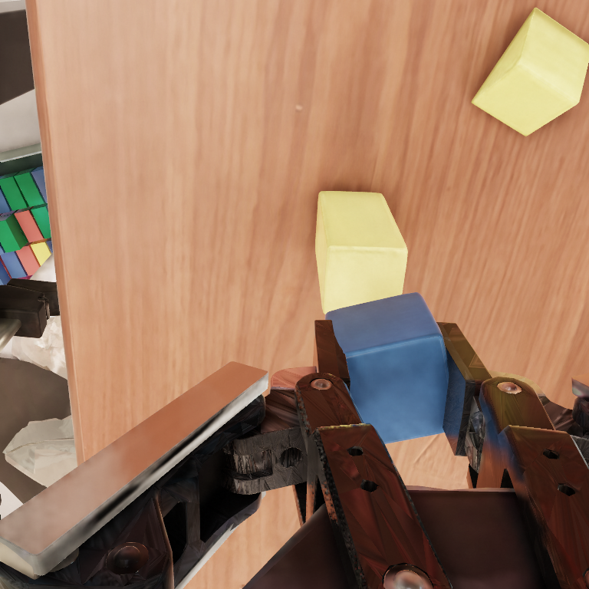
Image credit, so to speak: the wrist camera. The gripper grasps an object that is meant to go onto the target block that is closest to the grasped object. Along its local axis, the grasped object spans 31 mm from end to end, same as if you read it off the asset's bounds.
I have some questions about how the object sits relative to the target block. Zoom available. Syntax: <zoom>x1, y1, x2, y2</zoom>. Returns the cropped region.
<zoom>210, 190, 510, 490</zoom>
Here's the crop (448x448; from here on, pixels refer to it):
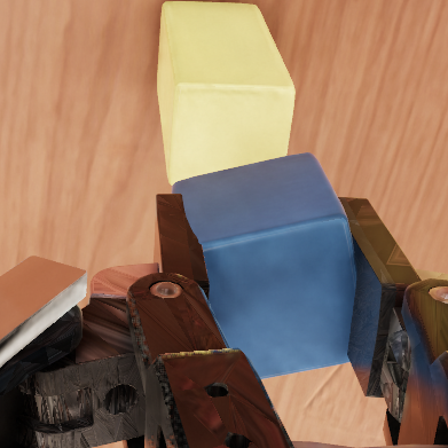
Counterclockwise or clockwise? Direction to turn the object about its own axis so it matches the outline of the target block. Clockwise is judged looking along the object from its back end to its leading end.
Clockwise
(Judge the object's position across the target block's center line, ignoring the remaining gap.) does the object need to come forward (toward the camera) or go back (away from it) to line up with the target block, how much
forward, 2.4 mm
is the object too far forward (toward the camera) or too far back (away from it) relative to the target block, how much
too far back, 2.4 mm
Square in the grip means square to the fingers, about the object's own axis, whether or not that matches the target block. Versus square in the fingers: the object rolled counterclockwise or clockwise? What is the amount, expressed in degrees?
15.2° counterclockwise
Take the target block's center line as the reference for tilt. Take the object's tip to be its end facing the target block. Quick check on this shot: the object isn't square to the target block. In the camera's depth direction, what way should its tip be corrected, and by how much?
Toward the camera, 7.6°
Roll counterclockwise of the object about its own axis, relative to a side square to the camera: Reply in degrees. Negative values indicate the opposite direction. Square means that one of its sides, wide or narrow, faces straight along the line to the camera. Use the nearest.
-3.6
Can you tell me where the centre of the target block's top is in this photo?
(230, 140)
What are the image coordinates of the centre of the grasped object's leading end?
(253, 228)
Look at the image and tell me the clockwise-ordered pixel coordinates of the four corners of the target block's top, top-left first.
(175, 84), (298, 87), (282, 192), (167, 190)
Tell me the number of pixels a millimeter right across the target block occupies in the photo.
4.1
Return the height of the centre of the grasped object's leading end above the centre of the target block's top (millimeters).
34.1
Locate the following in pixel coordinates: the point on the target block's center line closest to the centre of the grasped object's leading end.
(251, 218)
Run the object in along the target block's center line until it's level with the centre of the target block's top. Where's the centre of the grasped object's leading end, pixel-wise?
(232, 148)
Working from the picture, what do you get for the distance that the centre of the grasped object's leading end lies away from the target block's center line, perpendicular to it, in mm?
2.4
